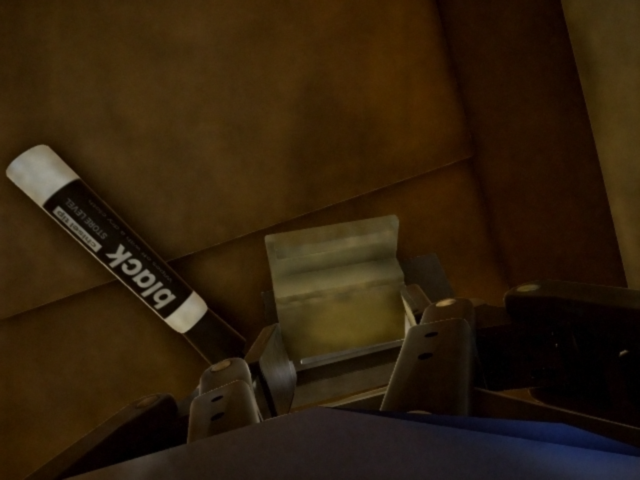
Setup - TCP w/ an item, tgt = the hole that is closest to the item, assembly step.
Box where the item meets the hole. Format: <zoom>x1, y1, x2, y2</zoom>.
<zoom>180, 200, 430, 450</zoom>
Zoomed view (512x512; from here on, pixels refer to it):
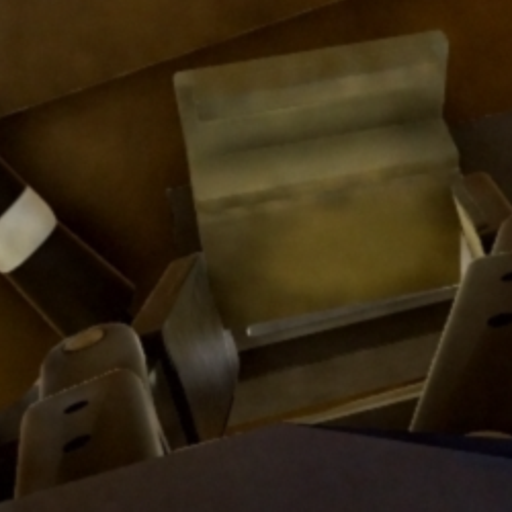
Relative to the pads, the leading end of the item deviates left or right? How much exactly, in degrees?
left, 13°
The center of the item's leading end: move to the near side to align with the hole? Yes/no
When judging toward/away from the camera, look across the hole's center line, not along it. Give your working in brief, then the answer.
Leading end at (329, 265), hole at (351, 257)
Gap along the axis ≈ 9.3 mm
Pushed straight in, it lands at (329, 285)
Its miss has a component of 27.6 px to the near side
Scale that way ≈ 4.97 px/mm
Offset = 27.6 / 4.97 = 5.6 mm
Answer: no
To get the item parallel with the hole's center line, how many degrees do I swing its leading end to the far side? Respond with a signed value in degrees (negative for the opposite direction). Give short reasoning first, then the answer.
Leading end at (329, 265)
30 mm back along its center line: (325, 148)
If it were straight, that would be at (326, 183)
The difference has a component of 38.5 px to the far side
At about 5.65 px/mm, that's 38.5 / 5.65 = 6.8 mm
Its rear end leans asin(6.8 / 30) = 13° that way, so its leading end points to the near side
Answer: 13
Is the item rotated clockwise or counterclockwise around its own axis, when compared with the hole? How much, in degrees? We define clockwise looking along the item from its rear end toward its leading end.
clockwise, 2°
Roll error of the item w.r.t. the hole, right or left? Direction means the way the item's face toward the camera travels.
left
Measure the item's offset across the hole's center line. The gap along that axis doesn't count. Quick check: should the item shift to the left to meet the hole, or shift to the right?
It should shift to the right.
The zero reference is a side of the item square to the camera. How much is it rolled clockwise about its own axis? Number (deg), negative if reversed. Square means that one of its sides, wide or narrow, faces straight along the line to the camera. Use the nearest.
-11
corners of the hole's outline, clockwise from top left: (227, 236), (443, 184), (480, 280), (248, 337)
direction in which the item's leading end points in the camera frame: [0.05, 0.75, 0.66]
